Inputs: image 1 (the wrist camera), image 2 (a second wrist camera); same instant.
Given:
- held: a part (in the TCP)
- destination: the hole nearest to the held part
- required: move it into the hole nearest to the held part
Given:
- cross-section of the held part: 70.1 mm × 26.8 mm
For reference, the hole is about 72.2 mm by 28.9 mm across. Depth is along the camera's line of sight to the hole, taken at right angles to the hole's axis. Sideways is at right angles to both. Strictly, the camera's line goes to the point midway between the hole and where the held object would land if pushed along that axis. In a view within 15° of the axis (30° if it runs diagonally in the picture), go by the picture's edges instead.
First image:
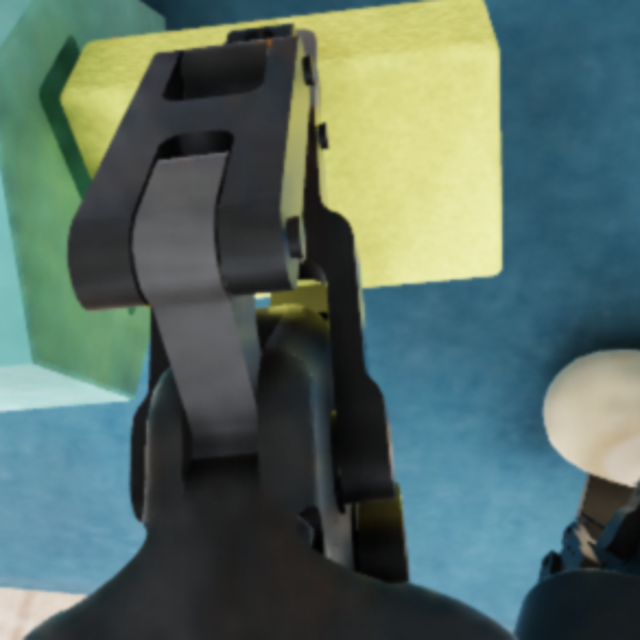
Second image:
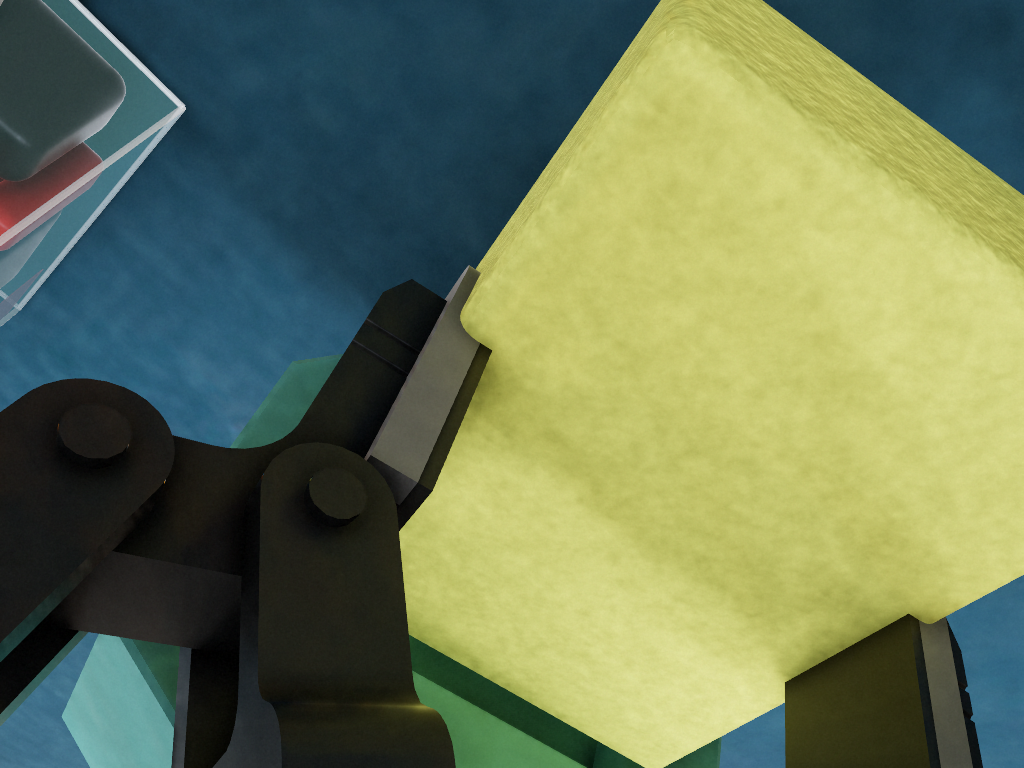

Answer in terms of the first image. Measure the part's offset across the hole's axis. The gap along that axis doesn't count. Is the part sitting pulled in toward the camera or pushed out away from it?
Pushed out away from the camera, 2 mm.
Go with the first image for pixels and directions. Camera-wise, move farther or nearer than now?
Nearer
